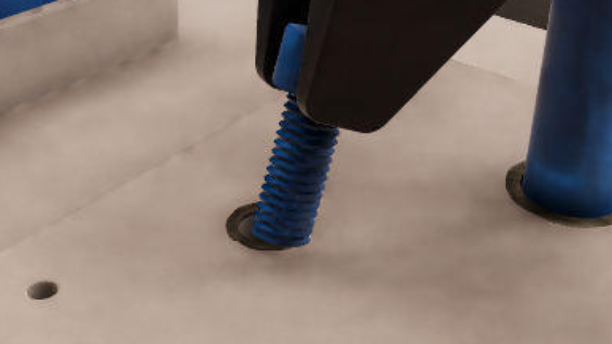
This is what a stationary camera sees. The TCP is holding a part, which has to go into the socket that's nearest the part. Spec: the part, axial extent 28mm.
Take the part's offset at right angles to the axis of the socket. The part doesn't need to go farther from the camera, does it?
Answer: Yes, it does.
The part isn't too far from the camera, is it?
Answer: No, it isn't.
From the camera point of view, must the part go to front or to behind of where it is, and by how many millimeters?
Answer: To behind, 8 mm
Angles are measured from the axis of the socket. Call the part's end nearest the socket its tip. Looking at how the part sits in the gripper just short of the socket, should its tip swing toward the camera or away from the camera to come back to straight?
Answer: Its tip should swing 16° away from the camera.
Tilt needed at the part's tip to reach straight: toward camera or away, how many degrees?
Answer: Away, 16°
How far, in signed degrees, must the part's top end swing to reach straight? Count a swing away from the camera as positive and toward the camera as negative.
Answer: -16°
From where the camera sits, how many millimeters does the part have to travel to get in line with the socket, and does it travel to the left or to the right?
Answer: 1 mm, to the left
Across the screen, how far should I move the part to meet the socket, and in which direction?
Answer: 1 mm to the left
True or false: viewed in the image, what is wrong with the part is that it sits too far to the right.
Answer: True
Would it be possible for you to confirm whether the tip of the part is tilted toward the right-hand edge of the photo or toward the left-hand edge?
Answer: It is tilted toward the left-hand edge.
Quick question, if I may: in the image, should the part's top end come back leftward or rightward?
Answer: It should come back 12° leftward.
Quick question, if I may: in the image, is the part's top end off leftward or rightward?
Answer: It is off 12° rightward.
